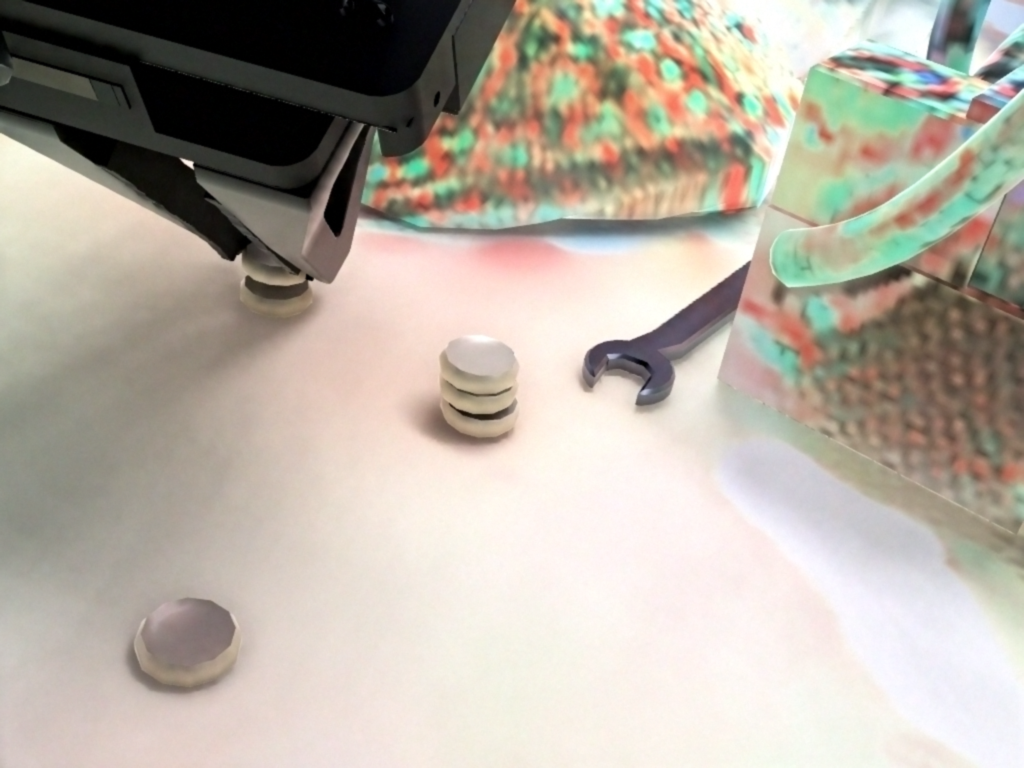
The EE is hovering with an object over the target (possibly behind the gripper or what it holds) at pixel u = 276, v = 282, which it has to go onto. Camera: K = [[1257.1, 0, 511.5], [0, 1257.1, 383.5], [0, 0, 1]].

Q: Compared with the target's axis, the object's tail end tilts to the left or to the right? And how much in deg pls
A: 1.4° right

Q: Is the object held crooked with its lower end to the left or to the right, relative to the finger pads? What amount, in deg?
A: Unclear from this view: somewhere between 35.0° left and 7.0° right. I'd look again from closer, or from another side.

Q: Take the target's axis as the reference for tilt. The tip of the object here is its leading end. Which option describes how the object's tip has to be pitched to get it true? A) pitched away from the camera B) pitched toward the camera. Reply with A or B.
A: A

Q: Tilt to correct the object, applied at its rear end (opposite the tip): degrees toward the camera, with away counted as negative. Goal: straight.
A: 3.5°

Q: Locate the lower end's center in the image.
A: (277,269)

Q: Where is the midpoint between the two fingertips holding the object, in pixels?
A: (289,248)

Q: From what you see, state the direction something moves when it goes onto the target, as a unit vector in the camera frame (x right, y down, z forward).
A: [-0.14, 0.80, 0.58]

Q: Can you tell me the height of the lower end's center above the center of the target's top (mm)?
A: 3

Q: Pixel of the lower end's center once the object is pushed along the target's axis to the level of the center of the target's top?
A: (277,282)
